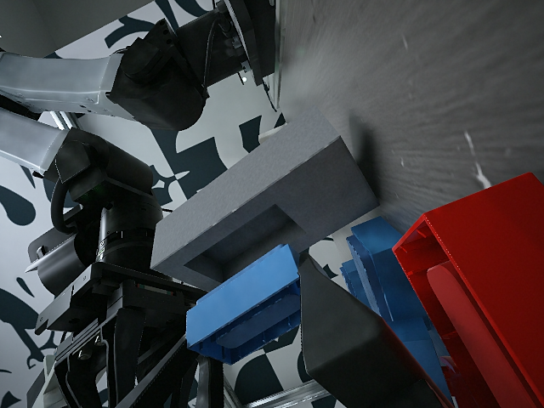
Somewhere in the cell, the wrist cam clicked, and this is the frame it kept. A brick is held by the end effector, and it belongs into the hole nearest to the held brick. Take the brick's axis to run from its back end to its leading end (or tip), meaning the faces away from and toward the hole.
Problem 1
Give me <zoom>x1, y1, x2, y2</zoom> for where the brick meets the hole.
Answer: <zoom>130, 150, 370, 390</zoom>
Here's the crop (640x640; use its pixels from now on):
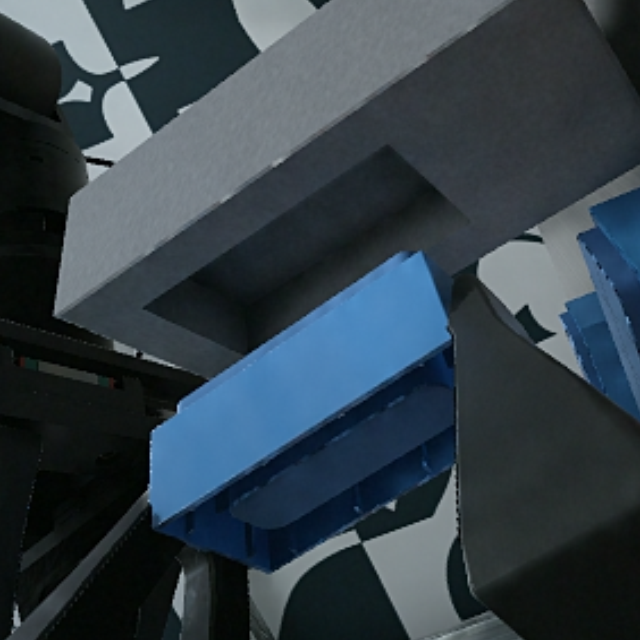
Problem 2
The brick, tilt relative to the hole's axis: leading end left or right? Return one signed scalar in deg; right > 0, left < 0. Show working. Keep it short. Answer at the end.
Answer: Leading end at (327, 356)
20 mm back along its center line: (345, 447)
If it were straight, that would be at (345, 454)
The difference has a component of 2.0 px right
At about 5.64 px/mm, that's 2.0 / 5.64 = 0.4 mm
Its back end leans asin(0.4 / 20) = 1° that way, so its leading end points left
Answer: -1
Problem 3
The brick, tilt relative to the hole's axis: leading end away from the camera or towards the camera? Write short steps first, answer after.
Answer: Leading end at (327, 356)
20 mm back along its center line: (345, 447)
If it were straight, that would be at (345, 454)
The difference has a component of 5.8 px towards the camera
At about 2.38 px/mm, that's 5.8 / 2.38 = 2.4 mm
Its back end leans asin(2.4 / 20) = 7° that way, so its leading end points away from the camera
Answer: Away
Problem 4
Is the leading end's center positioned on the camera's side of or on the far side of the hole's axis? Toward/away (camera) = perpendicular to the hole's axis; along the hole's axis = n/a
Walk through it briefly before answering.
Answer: Leading end at (327, 356), hole at (309, 264)
Gap along the axis ≈ 20.3 mm
Pushed straight in, it lands at (312, 275)
Its miss has a component of 11.2 px away from the camera
Scale that way ≈ 2.77 px/mm
Offset = 11.2 / 2.77 = 4.0 mm
Answer: Far side
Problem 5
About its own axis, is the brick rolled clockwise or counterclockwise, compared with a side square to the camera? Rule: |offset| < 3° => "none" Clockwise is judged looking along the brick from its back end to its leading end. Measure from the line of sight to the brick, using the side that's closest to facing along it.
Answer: Counterclockwise
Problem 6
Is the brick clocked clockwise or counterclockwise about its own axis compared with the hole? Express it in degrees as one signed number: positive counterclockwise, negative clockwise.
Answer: -1
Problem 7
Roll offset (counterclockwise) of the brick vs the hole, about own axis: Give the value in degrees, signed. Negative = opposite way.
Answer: -1
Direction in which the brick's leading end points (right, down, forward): [-0.22, -0.57, 0.79]
